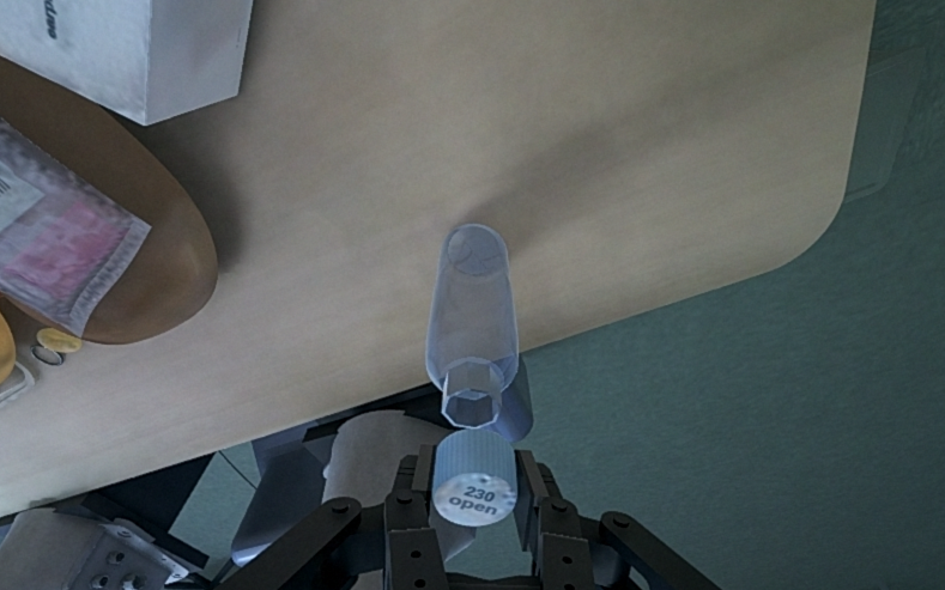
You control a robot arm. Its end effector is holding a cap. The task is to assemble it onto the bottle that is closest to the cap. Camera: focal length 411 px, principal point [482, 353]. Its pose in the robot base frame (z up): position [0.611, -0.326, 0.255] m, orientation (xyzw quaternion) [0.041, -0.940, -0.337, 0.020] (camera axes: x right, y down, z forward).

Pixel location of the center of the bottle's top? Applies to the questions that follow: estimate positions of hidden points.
[471, 409]

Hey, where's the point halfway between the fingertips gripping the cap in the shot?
[474, 474]

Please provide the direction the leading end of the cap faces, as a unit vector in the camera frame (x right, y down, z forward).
[-0.02, -0.54, 0.84]

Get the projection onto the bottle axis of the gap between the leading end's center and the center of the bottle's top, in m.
0.0251 m

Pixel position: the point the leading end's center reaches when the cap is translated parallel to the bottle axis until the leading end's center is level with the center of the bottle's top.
[474, 412]

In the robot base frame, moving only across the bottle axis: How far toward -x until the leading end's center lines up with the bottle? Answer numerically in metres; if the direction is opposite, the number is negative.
-0.0018

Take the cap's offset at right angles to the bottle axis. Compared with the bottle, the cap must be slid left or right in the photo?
Left

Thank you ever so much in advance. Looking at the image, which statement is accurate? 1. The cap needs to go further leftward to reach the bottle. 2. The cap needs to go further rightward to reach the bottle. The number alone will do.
1

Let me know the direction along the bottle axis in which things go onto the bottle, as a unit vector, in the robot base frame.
[0.00, 0.00, -1.00]

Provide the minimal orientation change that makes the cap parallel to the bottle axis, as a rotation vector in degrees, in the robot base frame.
[-7, 0, 0]

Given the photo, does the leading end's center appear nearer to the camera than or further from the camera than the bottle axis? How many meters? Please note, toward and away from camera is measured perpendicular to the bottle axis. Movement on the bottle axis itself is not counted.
further, 0.0023 m

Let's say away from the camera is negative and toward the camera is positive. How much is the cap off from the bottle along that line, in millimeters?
-2.3 mm

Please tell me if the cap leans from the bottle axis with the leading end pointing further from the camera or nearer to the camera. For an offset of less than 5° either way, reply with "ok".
further

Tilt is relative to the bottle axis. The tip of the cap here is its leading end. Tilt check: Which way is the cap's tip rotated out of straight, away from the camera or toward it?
The tip is rotated 7.0° away from the camera.
